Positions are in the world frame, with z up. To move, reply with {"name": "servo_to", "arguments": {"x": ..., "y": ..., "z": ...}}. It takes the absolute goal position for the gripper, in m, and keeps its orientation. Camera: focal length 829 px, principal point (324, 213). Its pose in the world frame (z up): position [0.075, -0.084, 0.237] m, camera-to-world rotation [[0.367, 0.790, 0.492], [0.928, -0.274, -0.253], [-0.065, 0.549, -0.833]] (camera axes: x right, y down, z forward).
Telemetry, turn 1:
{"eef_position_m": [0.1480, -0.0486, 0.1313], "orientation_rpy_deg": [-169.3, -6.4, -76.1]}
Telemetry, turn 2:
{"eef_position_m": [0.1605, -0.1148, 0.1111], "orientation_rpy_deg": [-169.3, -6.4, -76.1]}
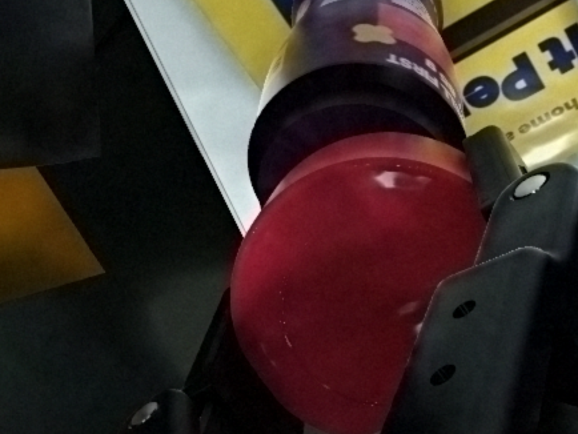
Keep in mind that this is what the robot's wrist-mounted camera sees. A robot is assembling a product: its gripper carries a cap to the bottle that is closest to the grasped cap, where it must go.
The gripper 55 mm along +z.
{"name": "servo_to", "arguments": {"x": 0.1605, "y": -0.1148, "z": 0.1661}}
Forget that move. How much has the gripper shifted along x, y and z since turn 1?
[0.0125, -0.0662, -0.0202]
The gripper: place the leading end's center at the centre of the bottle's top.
{"name": "servo_to", "arguments": {"x": 0.1608, "y": -0.1223, "z": 0.0818}}
